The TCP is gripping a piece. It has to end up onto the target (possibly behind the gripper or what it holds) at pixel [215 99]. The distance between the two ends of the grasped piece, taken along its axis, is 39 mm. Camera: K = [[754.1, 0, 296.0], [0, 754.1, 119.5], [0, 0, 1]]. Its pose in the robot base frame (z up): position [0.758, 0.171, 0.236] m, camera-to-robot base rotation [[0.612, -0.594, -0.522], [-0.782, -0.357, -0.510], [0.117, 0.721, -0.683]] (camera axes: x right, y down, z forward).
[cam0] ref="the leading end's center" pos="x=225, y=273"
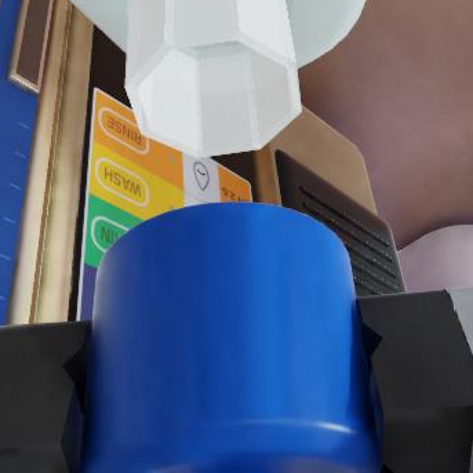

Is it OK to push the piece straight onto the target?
No. Move the piece 5.5 mm nearer to the camera. Then guide it straight on.
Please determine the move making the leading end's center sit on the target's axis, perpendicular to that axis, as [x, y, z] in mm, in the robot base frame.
[4.5, 3.2, 0.0]
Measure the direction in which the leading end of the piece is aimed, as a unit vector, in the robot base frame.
[0.02, -0.01, -1.00]
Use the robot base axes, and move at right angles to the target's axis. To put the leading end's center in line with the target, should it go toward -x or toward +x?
+x
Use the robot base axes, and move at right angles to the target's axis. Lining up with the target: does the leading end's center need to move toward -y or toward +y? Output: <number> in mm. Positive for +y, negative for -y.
3.2
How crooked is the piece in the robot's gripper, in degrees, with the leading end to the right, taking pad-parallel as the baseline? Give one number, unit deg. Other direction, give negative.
-1
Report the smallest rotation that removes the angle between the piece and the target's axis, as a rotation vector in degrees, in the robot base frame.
[0, 1, 0]
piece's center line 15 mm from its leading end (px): x=230, y=400
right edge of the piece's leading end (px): x=349, y=265
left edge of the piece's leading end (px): x=98, y=282
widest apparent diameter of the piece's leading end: 252 px
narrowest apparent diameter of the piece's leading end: 135 px
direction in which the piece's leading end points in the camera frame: [-0.10, -0.73, 0.68]
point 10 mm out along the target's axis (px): x=219, y=156
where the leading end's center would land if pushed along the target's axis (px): x=216, y=128
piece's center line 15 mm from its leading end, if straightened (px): x=233, y=399
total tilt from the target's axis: 1°
